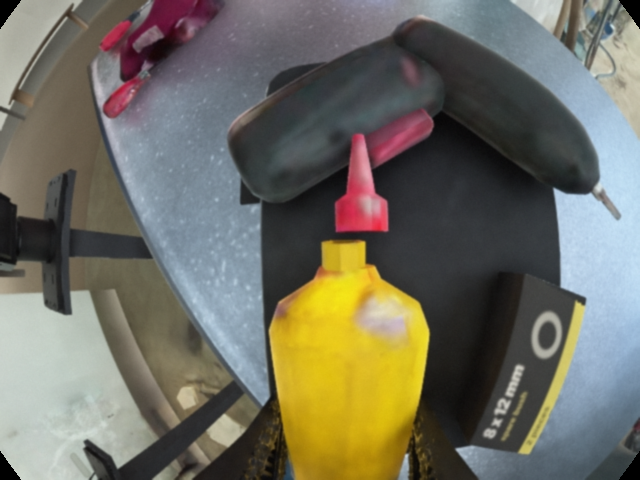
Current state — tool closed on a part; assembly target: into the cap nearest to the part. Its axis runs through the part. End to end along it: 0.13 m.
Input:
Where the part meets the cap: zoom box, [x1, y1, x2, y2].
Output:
[260, 190, 440, 370]
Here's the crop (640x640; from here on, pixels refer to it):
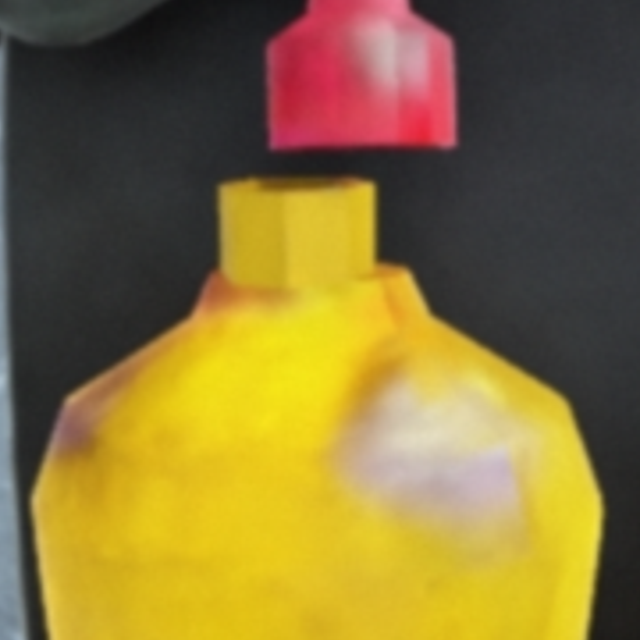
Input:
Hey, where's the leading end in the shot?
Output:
(295, 183)
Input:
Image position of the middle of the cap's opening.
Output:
(362, 145)
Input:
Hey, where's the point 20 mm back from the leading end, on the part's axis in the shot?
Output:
(298, 379)
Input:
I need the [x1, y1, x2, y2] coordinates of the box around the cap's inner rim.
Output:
[283, 143, 441, 147]
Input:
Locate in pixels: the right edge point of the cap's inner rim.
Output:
(440, 145)
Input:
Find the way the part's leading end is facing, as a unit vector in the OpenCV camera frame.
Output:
[-0.03, -1.00, -0.08]
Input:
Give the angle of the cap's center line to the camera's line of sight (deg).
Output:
89
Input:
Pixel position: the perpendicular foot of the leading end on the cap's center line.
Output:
(362, 182)
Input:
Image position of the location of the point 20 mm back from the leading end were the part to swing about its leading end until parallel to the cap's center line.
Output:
(294, 382)
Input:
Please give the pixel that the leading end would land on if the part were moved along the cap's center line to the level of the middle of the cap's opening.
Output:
(295, 143)
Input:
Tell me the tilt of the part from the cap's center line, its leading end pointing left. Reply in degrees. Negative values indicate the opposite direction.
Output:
1
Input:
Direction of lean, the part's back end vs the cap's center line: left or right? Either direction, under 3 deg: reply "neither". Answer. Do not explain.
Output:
neither
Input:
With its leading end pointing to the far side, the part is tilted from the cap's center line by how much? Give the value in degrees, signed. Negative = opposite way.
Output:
-4
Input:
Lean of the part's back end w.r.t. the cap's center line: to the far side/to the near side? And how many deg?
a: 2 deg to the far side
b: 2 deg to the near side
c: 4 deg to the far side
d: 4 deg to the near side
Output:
c
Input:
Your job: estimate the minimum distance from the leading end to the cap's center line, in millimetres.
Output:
10.1
